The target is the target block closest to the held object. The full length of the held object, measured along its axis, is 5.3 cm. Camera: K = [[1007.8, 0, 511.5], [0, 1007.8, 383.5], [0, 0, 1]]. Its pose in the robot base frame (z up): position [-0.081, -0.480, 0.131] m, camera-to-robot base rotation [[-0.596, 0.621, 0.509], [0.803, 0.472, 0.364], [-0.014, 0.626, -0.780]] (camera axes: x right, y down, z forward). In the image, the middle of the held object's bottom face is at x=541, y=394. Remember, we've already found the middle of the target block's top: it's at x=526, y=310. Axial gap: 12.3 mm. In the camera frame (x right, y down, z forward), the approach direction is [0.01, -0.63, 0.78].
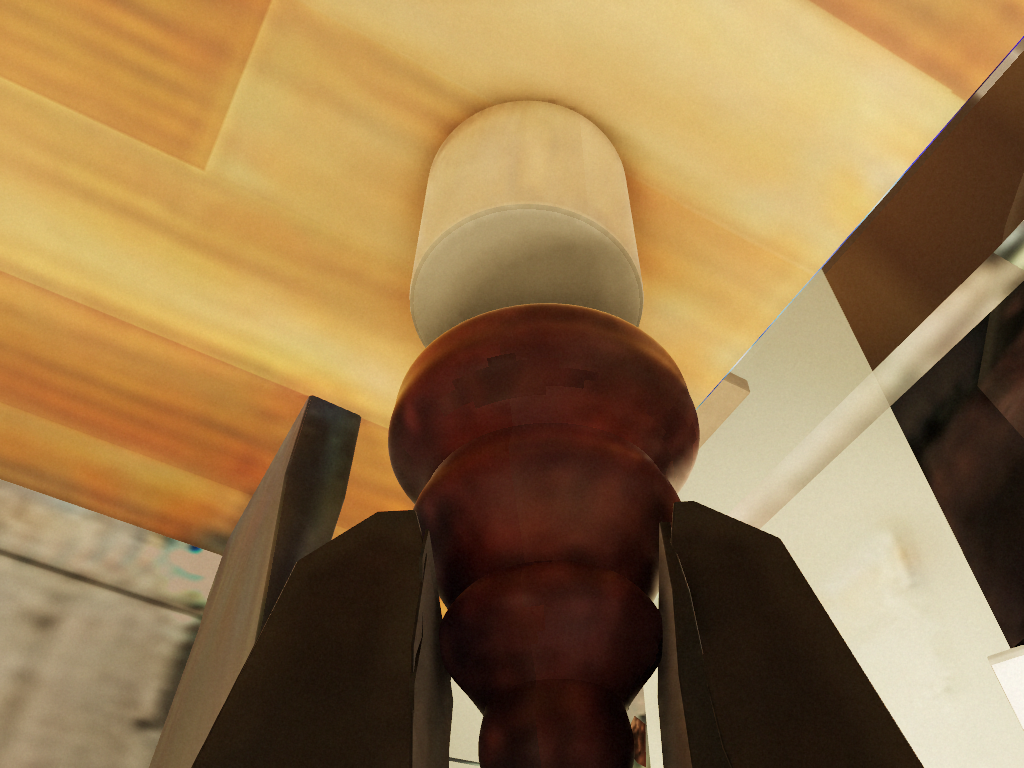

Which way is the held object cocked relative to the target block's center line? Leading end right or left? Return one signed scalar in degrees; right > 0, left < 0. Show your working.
Leading end at x=541, y=394
30 mm back along its center line: x=551, y=628
If it were straight, that would be at x=544, y=605
The difference has a component of 7.2 px right
At about 10.92 px/mm, that's 7.2 / 10.92 = 0.7 mm
Its tail end leans asin(0.7 / 30) = 1° that way, so its leading end points left
Answer: -1

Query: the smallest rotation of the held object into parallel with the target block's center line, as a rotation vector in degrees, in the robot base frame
[5, -5, 0]

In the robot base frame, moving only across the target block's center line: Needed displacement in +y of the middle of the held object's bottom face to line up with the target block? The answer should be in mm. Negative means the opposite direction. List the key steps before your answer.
Move right ≈ -1.7 mm, along [-0.61, 0.79, 0.00]
Move away from the camera ≈ -3.2 mm, along [0.79, 0.61, 0.00]
y: -1.7 × 0.79 + -3.2 × 0.61 = -3.3 mm
Answer: -3.3

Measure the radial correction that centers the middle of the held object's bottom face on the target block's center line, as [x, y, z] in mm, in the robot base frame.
[-1.5, -3.3, 0.0]

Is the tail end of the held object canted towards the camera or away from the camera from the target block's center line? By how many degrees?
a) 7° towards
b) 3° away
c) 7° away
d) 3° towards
c

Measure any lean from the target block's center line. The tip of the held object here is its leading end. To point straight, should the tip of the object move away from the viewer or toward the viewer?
away

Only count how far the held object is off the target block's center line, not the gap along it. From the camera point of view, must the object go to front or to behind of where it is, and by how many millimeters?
To front, 3.2 mm

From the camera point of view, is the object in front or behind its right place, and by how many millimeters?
Behind, 3.2 mm

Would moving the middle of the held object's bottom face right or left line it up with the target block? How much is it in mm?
1.7 mm left
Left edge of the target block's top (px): x=407, y=310
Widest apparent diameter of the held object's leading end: 266 px
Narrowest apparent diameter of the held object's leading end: 182 px
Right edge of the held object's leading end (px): x=673, y=391
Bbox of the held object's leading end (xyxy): [408, 294, 673, 477]
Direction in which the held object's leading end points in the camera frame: [-0.01, -0.72, 0.70]
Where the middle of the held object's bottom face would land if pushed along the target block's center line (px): x=540, y=331
